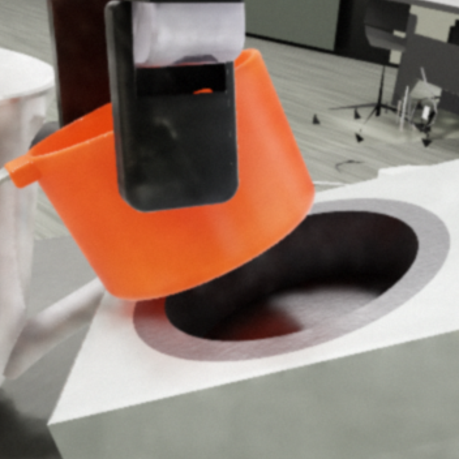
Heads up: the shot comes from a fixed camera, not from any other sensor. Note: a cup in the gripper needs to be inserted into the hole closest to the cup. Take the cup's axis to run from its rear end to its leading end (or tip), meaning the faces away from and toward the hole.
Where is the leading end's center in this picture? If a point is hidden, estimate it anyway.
[216, 244]
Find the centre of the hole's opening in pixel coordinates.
[291, 268]
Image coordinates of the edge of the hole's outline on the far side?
[273, 223]
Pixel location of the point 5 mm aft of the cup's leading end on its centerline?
[206, 225]
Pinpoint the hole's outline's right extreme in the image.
[413, 230]
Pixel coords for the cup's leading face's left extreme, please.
[113, 293]
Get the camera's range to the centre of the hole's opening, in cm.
20.6 cm
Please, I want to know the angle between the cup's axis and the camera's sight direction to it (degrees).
75 degrees
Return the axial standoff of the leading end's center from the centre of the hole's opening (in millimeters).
5.4 mm
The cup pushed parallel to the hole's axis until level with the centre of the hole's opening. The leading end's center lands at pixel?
[223, 265]
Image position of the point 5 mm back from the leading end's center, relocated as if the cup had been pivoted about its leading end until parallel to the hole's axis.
[209, 225]
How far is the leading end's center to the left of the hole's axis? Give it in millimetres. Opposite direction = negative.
14.0
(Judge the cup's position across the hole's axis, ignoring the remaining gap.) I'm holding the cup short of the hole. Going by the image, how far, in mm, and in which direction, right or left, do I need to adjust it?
14.0 mm, right
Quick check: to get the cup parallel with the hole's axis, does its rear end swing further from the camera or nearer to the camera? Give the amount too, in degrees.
Nearer, 6 degrees
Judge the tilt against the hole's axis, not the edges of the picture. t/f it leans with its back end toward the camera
false
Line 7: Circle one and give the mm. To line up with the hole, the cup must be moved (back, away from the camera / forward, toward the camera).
Forward, toward the camera, 12.7 mm
